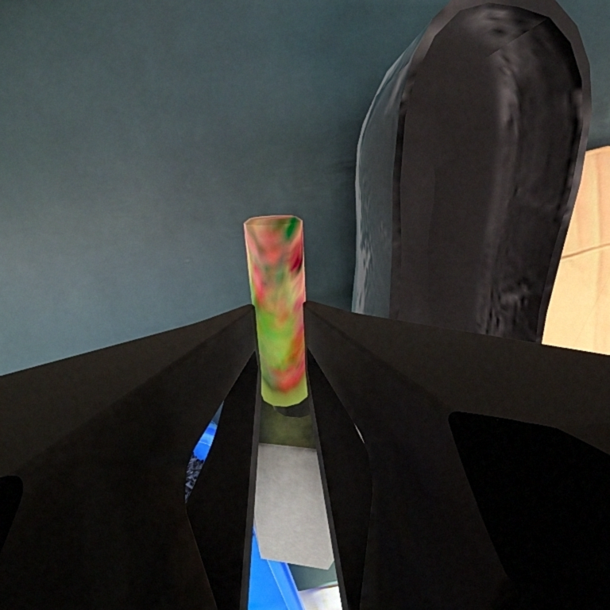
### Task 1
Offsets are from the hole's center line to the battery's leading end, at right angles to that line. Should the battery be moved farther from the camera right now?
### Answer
Yes
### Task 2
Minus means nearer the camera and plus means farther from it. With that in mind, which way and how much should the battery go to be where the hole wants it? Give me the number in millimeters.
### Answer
+1.8 mm
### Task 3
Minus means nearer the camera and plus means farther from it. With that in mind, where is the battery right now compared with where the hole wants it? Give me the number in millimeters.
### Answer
-1.8 mm
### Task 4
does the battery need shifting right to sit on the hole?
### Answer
yes
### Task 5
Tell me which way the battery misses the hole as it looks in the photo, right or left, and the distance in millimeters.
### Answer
Left, 3.6 millimeters
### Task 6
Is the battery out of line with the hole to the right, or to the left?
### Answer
left
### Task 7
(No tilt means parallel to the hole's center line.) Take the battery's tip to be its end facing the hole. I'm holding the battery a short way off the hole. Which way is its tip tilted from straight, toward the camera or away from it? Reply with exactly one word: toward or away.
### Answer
toward
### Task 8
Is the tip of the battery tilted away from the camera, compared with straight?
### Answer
No
